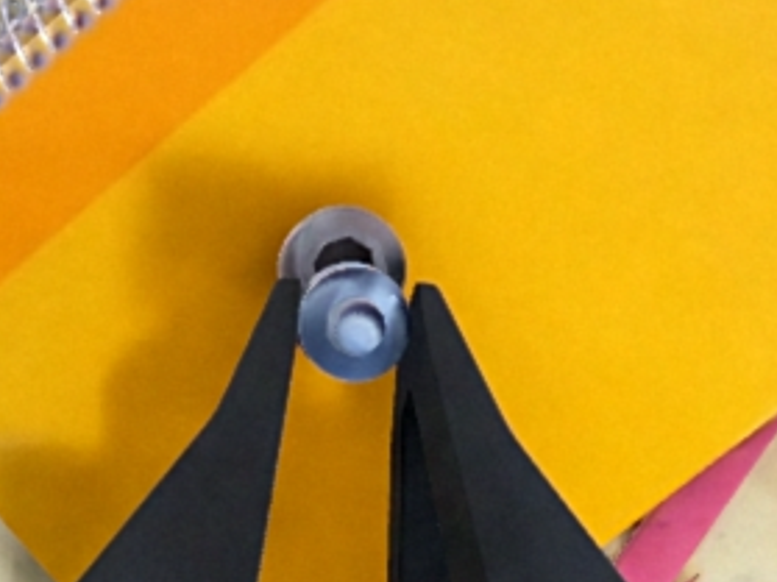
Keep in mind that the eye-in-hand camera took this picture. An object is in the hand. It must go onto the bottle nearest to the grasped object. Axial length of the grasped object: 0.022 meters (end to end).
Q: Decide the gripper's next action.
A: Move the object 0.9 mm to the left and 7.6 mm toward the top of the picture. Then push it straight on.
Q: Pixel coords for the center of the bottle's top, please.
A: [345, 268]
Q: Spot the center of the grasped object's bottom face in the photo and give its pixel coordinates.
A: [351, 320]
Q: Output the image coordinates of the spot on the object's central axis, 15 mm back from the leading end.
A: [358, 326]
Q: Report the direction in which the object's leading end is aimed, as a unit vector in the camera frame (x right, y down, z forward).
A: [0.01, -0.08, 1.00]
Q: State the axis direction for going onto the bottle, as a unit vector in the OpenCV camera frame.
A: [0.04, -0.10, 0.99]
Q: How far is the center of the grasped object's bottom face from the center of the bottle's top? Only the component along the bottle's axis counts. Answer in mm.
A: Hard to tell from nearly end-on: about 0 to 15 mm. A side view would help.
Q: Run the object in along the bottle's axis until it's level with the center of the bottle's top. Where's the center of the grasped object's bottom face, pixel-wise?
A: [350, 319]
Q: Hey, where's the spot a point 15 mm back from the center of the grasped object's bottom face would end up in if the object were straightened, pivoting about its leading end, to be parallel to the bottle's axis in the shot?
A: [354, 328]
